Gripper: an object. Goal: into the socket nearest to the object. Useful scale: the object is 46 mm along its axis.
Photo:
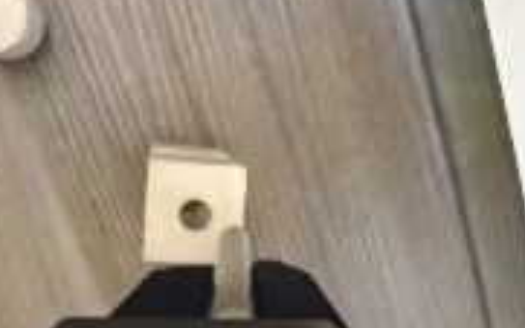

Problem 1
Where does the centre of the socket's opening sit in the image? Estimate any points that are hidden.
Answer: (195, 215)
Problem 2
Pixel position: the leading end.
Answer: (234, 239)
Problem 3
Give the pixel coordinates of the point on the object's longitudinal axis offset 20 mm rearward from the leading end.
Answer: (233, 270)
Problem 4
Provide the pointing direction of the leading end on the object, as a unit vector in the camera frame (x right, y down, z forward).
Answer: [-0.03, -0.29, 0.96]
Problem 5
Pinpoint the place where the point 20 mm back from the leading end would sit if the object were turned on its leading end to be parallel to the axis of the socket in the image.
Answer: (246, 259)
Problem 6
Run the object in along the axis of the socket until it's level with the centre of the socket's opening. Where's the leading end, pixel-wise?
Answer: (228, 229)
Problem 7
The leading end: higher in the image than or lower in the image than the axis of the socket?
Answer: Lower
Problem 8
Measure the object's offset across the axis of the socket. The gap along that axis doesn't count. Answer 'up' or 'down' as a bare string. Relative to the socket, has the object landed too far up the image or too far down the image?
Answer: down
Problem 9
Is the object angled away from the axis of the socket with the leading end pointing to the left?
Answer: No
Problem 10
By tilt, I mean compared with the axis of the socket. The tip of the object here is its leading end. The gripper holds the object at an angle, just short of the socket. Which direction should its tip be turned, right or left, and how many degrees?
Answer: Left, 9 degrees
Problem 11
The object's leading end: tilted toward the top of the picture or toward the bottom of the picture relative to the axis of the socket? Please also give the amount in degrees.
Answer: Up, 8 deg
